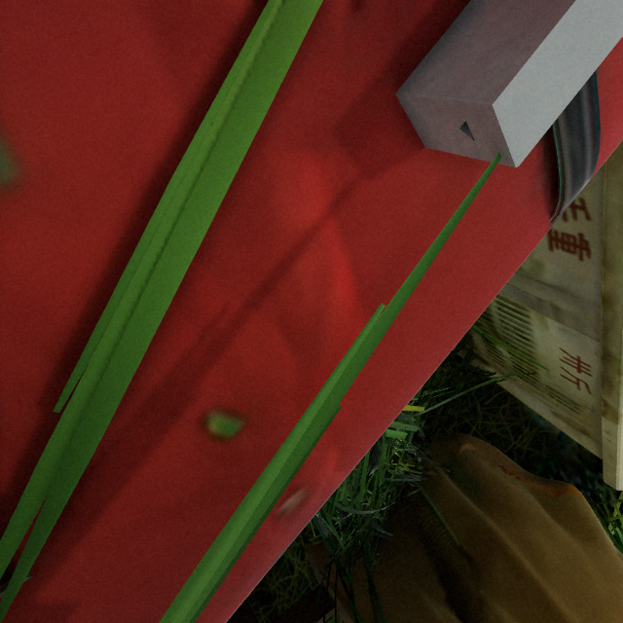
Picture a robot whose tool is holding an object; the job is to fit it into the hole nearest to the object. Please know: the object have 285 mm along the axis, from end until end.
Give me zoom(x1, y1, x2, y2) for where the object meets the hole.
zoom(370, 70, 560, 260)
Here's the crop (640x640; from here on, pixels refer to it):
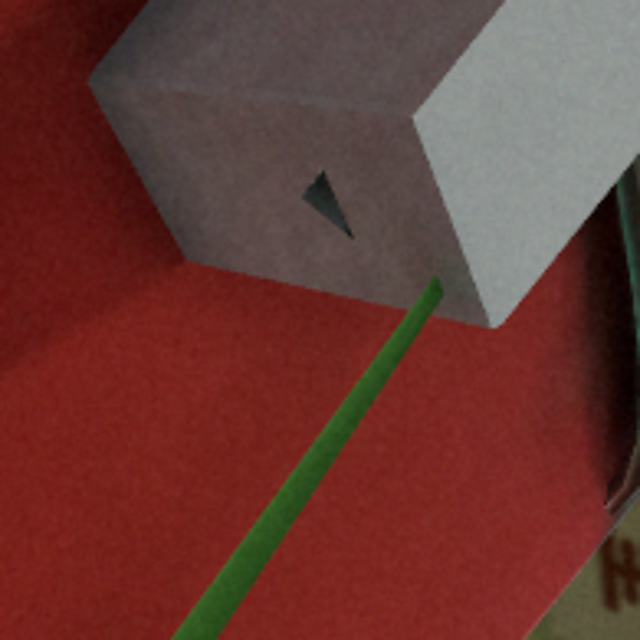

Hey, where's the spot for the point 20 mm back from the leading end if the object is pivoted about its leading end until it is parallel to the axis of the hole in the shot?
x=241, y=528

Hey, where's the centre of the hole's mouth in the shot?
x=319, y=200

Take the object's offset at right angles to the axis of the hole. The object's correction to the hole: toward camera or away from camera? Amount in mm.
Away from camera, 1 mm.

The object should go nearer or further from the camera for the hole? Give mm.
Further, 1 mm.

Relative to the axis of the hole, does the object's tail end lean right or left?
right

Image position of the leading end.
x=437, y=283

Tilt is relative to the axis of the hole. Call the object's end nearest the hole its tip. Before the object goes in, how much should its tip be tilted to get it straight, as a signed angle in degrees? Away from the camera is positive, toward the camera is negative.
-3°

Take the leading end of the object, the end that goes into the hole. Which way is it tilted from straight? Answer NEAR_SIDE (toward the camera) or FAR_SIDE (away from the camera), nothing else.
FAR_SIDE

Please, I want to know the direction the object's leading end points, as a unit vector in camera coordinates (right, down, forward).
[0.58, -0.81, 0.06]

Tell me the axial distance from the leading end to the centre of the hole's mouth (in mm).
0 mm
